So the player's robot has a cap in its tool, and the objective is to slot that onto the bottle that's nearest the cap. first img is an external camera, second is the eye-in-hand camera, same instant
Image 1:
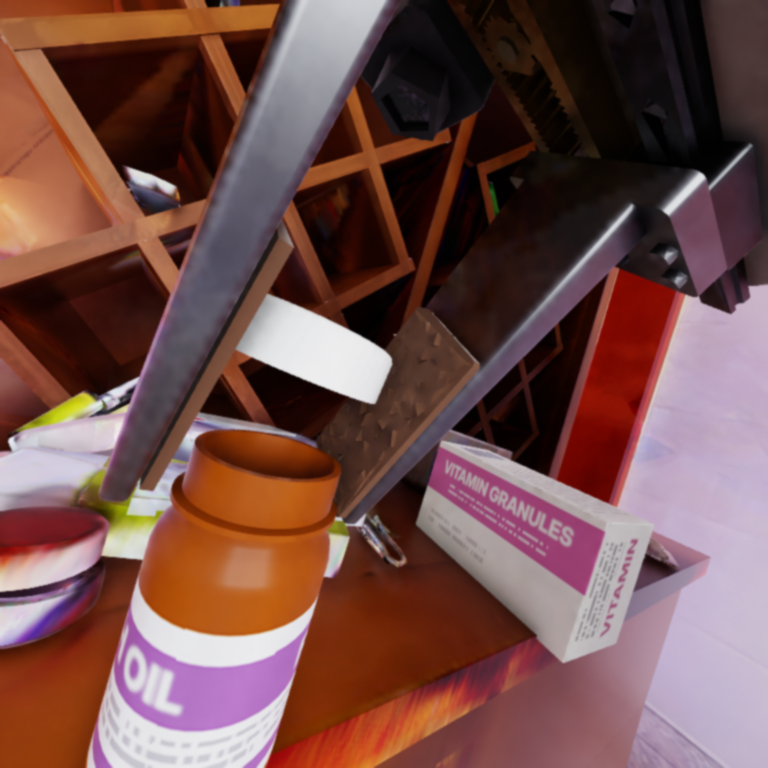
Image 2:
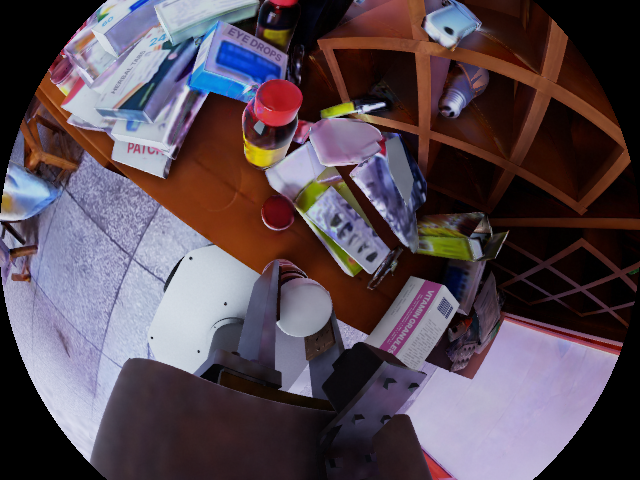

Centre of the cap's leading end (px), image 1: [298, 370]
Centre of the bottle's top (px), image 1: [273, 452]
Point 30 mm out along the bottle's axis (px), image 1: [311, 320]
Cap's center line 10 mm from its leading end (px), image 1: [316, 328]
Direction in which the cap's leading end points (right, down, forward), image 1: [-0.40, 0.92, -0.01]
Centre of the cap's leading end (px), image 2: [299, 304]
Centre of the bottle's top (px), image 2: [293, 296]
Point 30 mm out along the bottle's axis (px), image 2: [303, 311]
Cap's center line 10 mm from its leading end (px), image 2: [304, 311]
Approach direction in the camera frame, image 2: [-0.32, -0.05, 0.95]
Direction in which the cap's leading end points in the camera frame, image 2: [-0.38, -0.15, 0.91]
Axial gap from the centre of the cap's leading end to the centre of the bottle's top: 18.7 mm
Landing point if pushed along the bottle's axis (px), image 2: [293, 296]
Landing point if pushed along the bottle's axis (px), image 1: [274, 452]
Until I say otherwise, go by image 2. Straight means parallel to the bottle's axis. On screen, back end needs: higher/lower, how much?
Higher, 6°
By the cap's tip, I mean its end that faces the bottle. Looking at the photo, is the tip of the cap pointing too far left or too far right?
It's pointing too far left.
